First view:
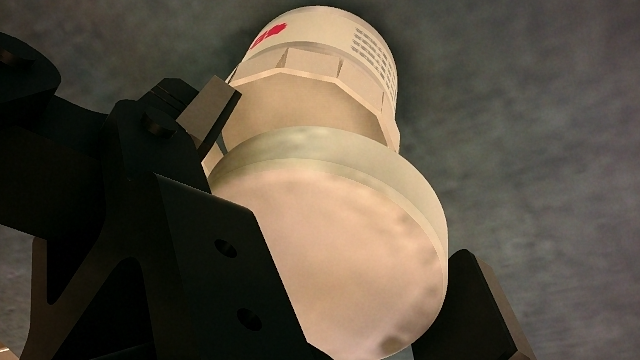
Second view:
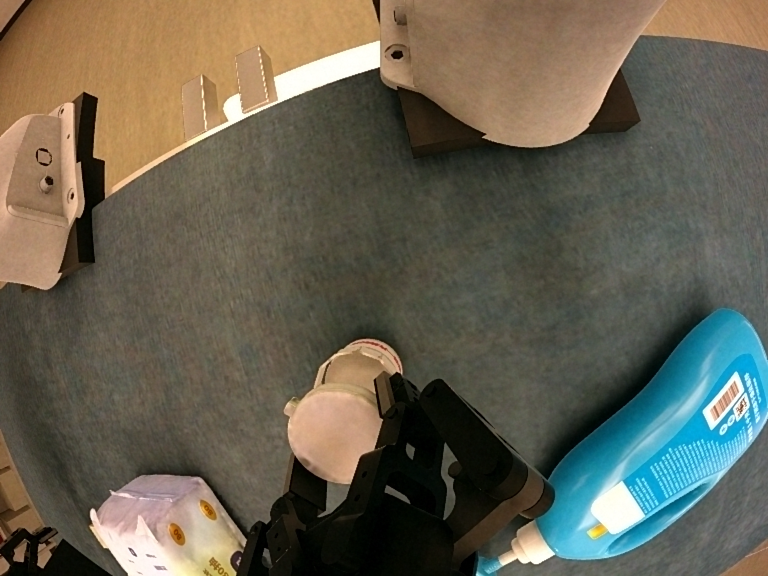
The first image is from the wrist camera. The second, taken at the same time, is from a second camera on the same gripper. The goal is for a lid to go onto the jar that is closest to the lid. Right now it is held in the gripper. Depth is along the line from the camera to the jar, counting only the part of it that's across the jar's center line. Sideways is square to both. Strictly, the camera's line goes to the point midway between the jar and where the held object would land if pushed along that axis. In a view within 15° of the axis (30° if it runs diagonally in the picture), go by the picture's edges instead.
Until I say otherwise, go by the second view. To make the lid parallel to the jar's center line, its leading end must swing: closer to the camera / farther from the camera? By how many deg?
2 degrees closer
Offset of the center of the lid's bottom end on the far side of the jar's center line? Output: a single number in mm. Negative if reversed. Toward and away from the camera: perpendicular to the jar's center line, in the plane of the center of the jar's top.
9.4
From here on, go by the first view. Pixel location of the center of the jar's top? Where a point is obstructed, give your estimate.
(295, 161)
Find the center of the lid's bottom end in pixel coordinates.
(320, 233)
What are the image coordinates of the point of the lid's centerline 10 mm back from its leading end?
(312, 265)
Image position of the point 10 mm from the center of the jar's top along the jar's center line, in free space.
(288, 185)
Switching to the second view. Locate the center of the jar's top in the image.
(355, 392)
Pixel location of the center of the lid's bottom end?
(344, 428)
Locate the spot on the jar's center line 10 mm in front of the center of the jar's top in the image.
(352, 398)
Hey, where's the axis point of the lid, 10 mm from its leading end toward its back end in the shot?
(340, 437)
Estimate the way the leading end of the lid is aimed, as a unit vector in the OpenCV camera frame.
[0.10, -0.04, 0.99]
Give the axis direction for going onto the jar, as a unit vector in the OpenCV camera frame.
[0.13, -0.06, 0.99]
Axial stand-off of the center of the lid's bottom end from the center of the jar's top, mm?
27.5 mm
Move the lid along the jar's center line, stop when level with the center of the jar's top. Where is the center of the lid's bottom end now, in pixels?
(355, 408)
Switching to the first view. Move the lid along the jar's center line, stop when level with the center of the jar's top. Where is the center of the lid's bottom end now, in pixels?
(336, 160)
